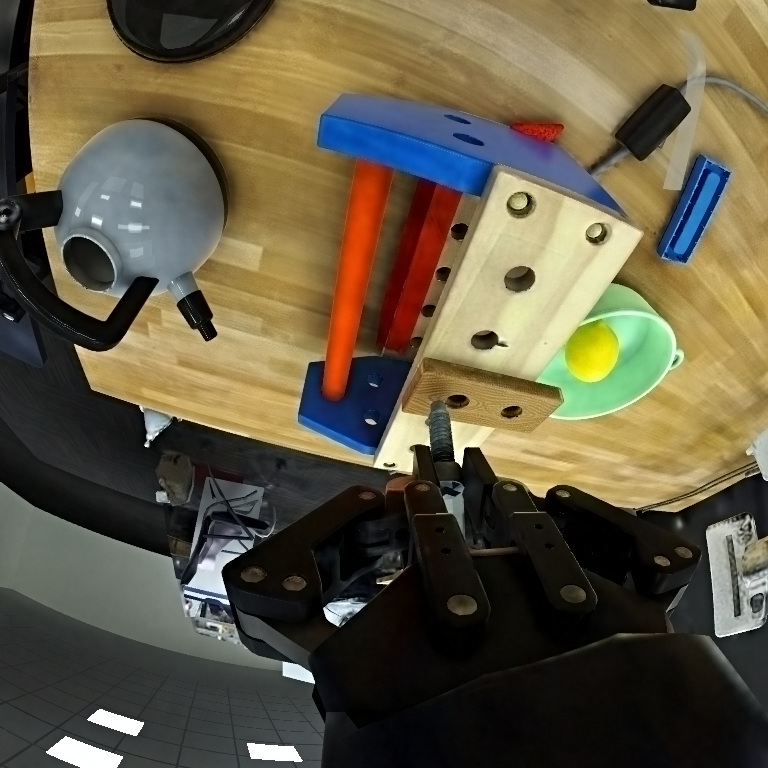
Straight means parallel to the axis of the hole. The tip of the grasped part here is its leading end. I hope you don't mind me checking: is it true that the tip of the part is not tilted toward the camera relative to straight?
Yes

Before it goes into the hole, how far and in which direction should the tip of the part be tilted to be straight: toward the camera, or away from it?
10° toward the camera

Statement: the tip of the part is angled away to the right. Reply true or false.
false

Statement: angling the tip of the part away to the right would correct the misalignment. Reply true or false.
true

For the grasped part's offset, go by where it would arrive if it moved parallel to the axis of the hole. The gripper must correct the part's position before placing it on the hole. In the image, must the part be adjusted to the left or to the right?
To the right

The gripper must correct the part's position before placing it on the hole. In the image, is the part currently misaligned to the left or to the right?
To the left

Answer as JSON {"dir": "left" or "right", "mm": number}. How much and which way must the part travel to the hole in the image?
{"dir": "right", "mm": 10.5}

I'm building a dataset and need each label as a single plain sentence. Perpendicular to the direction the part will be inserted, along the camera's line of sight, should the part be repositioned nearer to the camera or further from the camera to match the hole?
It should be repositioned further from the camera.
